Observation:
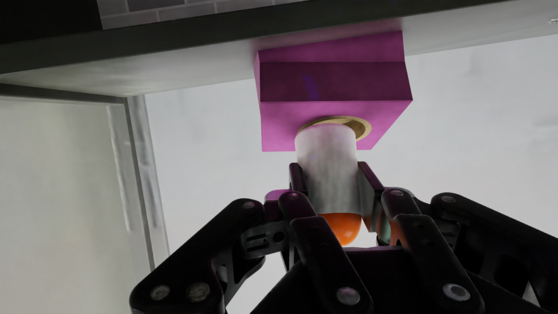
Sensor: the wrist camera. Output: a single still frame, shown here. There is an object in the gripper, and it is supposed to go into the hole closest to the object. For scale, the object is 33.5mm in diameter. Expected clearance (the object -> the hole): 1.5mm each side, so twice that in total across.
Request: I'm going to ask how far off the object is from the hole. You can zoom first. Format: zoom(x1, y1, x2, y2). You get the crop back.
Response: zoom(230, 70, 430, 270)
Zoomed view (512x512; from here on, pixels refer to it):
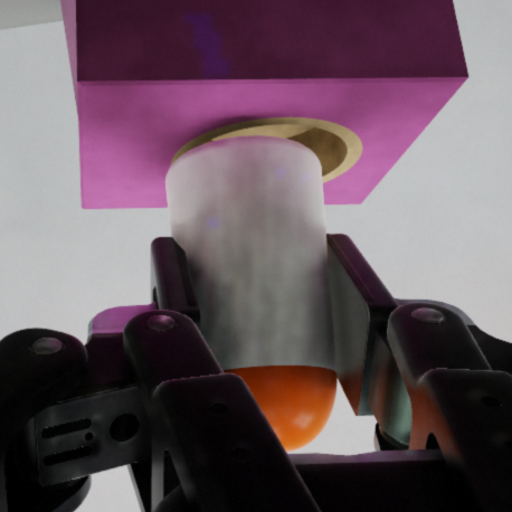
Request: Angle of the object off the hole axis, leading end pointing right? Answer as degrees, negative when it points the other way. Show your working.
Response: Leading end at (241, 165)
50 mm back along its center line: (263, 397)
If it were straight, that would be at (263, 397)
The difference has a component of 0.2 px right
At about 5.16 px/mm, that's 0.2 / 5.16 = 0.0 mm
Its tail end leans asin(0.0 / 50) = 0° that way
Final answer: 0
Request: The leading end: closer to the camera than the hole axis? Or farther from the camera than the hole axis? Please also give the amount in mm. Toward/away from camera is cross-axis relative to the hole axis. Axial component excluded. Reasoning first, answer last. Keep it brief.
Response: Leading end at (241, 165), hole at (264, 161)
Gap along the axis ≈ 3.8 mm
Pushed straight in, it lands at (239, 149)
Its miss has a component of 14.6 px closer to the camera
Scale that way ≈ 1.85 px/mm
Offset = 14.6 / 1.85 = 7.9 mm
Final answer: closer, 7.9 mm
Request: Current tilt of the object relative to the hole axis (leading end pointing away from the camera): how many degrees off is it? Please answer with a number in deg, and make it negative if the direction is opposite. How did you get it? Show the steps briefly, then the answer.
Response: If it were straight, the object would be seen about 66° from end-on
It's seen about 66° from end-on
Its tail end leans 66 - 66 = 0°
Final answer: 0
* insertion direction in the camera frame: [-0.03, -0.94, 0.35]
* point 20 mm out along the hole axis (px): (273, 244)
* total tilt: 1°
